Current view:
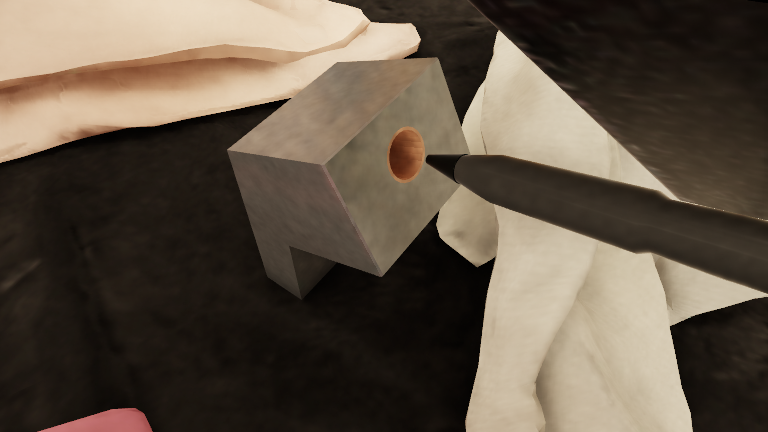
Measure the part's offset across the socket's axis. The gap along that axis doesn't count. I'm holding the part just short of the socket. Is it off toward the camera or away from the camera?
It's off toward the camera.
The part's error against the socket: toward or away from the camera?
Toward
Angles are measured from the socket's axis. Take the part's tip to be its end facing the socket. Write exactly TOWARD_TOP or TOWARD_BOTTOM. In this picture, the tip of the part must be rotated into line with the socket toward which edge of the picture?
TOWARD_BOTTOM
